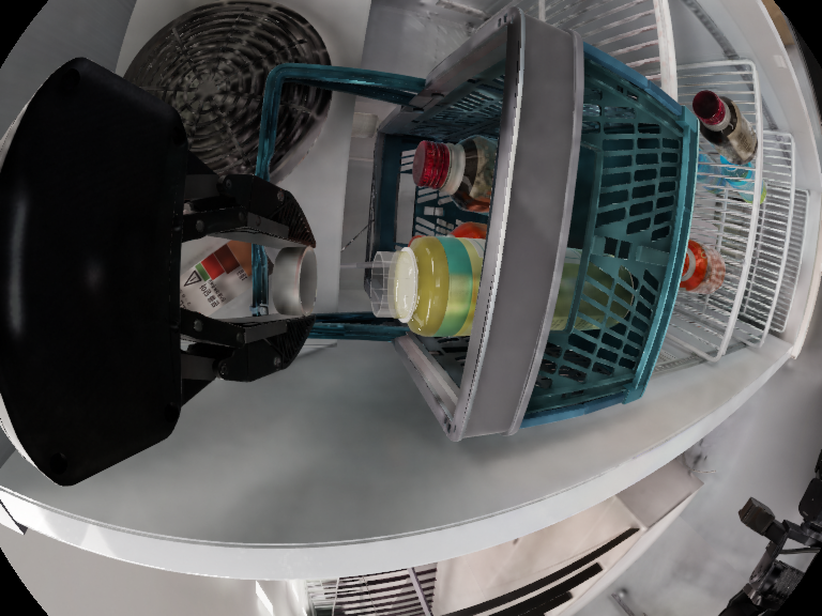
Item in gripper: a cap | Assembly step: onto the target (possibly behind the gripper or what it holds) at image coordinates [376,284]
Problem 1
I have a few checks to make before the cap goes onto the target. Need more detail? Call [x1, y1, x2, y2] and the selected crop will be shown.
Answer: [260, 180, 410, 330]
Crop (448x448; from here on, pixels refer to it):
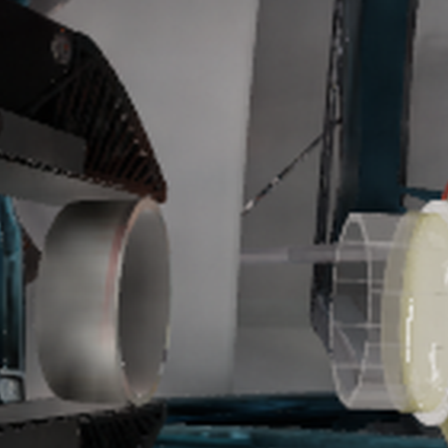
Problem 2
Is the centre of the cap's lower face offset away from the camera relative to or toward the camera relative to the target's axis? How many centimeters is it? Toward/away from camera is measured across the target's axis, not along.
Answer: Can't tell exactly from this view: somewhere between 1.9 cm away and 3.1 cm away. A closer look or another angle would help.
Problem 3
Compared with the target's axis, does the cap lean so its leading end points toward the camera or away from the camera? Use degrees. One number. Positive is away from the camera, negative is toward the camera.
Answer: -16
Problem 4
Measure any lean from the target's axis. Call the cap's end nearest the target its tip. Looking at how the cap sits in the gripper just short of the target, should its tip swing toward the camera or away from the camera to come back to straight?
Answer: Its tip should swing 16° away from the camera.
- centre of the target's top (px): (348, 310)
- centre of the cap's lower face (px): (146, 302)
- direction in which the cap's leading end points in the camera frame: [1.00, 0.04, 0.04]
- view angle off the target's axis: 78°
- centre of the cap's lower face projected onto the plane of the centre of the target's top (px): (324, 306)
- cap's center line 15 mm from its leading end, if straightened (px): (68, 301)
